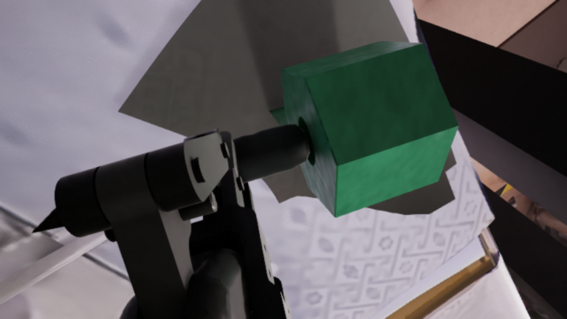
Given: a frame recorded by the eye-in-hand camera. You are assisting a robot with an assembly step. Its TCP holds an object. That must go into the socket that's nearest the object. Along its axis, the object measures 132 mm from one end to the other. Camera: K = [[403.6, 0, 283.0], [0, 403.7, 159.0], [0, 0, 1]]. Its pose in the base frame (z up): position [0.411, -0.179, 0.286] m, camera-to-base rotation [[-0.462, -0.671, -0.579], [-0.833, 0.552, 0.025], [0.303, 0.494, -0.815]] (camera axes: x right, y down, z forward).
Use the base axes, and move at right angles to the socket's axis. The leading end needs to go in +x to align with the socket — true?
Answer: no

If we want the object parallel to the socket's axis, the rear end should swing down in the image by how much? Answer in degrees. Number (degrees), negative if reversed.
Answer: 2

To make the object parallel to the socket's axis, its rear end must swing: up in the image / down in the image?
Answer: down

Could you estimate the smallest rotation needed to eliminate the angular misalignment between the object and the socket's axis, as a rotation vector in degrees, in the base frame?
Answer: [6, -2, -2]

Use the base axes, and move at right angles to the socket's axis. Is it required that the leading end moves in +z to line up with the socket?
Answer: no

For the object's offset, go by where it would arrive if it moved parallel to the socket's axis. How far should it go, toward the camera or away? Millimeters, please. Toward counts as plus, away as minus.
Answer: -6.2 mm

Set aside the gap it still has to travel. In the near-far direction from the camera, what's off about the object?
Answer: It's too near the camera.

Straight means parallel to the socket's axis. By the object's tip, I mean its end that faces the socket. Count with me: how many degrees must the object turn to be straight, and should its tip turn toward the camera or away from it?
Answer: 7 degrees, away from the camera.

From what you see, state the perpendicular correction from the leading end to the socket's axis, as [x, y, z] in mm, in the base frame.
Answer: [-3.0, 1.0, -5.3]

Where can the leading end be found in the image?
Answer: (307, 141)

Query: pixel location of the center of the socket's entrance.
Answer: (306, 141)

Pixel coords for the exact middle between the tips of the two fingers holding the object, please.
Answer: (218, 175)

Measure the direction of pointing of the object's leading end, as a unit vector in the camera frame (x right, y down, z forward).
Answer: [0.96, -0.27, 0.05]

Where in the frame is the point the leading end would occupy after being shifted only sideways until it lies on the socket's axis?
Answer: (304, 142)

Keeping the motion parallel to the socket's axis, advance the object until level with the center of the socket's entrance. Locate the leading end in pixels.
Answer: (309, 141)
